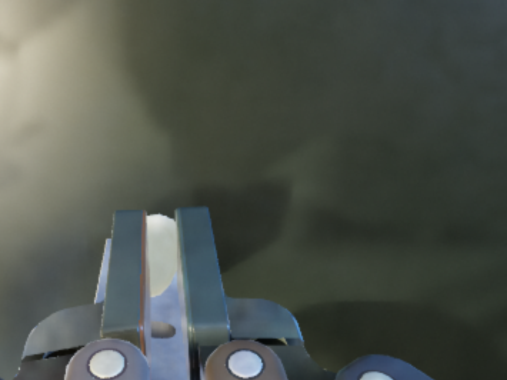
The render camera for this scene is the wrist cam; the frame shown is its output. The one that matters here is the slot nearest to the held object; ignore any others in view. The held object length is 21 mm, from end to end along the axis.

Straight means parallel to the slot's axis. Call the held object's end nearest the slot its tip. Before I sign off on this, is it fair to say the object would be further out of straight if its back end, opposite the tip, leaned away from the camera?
Yes

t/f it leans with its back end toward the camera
false

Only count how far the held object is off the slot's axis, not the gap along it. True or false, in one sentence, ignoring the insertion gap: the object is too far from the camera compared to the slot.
True, it is too far from the camera.

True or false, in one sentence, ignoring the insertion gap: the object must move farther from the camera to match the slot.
False, it must not move farther from the camera.
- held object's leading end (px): (149,296)
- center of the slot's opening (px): (145,328)
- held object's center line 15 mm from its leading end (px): (156,238)
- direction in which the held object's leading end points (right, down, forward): [-0.10, 0.93, 0.36]
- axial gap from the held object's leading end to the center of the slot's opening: 8.9 mm
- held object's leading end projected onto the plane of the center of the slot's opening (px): (146,325)
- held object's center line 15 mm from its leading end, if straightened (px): (155,243)
